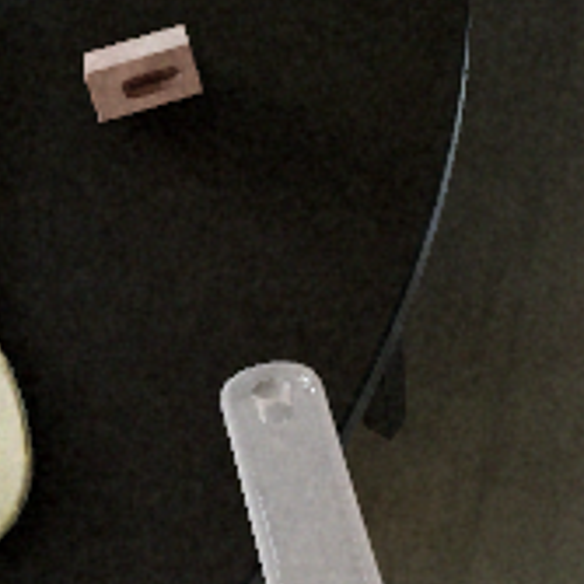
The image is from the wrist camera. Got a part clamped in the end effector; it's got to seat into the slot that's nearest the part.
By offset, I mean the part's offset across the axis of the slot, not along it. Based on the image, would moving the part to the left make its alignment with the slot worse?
No

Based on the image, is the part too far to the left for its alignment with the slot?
No

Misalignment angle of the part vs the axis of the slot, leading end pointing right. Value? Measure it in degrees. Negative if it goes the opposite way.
-1

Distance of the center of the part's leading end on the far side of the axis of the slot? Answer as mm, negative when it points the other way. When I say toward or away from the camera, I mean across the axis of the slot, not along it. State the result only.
-1

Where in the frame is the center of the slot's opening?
(152, 83)

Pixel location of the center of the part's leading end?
(265, 372)

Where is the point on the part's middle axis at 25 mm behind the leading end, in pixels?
(283, 434)

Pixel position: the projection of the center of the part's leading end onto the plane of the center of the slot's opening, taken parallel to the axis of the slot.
(183, 73)
